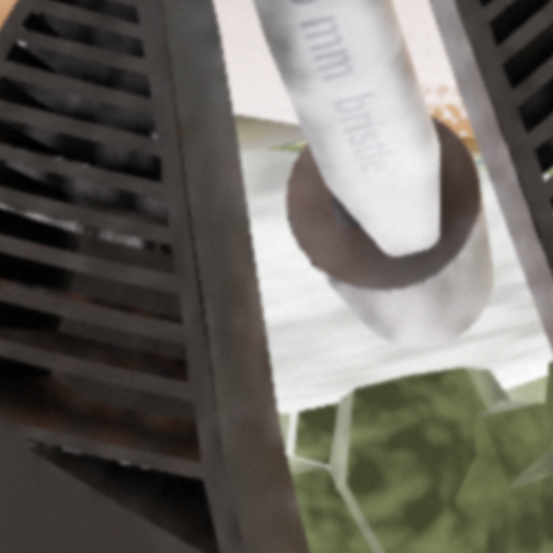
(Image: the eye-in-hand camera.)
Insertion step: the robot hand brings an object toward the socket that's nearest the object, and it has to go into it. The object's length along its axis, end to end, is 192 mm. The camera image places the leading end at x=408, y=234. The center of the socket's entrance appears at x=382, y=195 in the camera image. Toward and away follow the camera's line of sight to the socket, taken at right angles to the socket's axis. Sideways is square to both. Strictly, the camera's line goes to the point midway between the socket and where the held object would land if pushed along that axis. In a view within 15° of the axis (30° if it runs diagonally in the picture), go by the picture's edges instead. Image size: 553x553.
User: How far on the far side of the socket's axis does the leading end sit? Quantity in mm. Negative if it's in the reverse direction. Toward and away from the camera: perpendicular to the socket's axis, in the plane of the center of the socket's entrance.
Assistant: -8.4
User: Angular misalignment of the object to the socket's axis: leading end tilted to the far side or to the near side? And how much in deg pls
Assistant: near side, 6 deg
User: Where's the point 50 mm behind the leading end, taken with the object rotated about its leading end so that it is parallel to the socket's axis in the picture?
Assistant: x=362, y=128
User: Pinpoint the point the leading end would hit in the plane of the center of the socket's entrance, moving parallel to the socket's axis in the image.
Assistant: x=411, y=239
